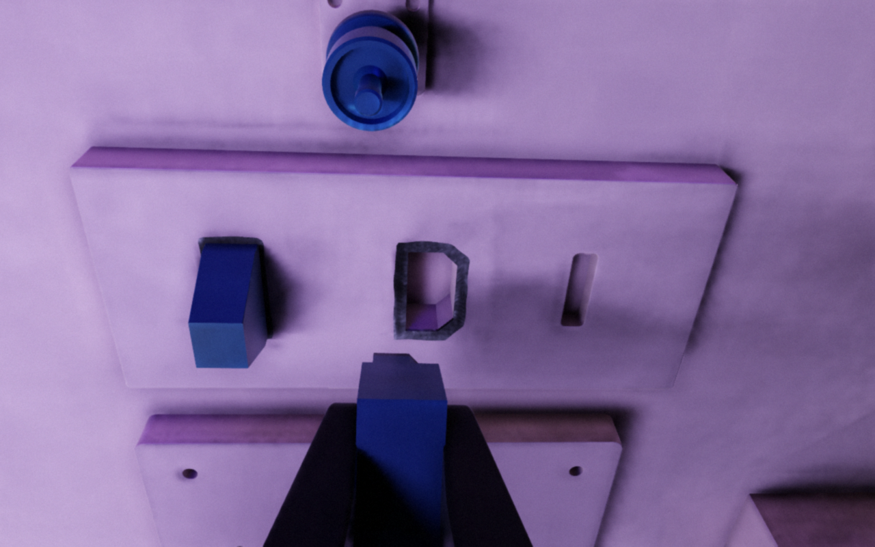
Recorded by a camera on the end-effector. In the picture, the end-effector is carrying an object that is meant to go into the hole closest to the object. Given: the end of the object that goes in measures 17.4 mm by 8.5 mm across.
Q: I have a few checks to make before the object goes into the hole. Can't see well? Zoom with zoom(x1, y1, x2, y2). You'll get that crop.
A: zoom(130, 77, 600, 547)
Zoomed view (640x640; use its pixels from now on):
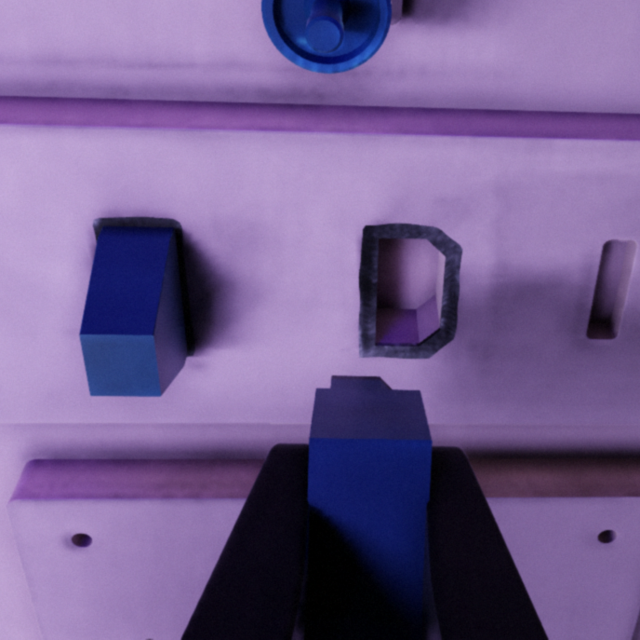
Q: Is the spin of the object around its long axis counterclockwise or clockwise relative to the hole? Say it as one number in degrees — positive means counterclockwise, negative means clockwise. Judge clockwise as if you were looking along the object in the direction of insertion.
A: -1
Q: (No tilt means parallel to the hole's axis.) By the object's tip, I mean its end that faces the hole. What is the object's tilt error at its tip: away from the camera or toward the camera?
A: The tip is off by 23° away from the camera.
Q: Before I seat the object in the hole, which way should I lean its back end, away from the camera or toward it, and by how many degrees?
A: Away from the camera, by 23 degrees.
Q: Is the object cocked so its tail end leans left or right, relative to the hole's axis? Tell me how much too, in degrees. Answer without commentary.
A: right, 1 deg
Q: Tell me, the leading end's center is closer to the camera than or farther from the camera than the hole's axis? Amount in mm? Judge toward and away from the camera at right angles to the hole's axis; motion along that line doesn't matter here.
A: farther, 5.4 mm
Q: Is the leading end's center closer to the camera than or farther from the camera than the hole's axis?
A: farther
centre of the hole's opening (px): (409, 294)
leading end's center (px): (364, 444)
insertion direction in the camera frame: [-0.05, -0.54, 0.84]
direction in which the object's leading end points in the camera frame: [-0.07, -0.17, 0.98]
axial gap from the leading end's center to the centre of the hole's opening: 24.2 mm
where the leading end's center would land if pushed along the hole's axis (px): (363, 327)
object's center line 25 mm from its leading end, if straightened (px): (365, 623)
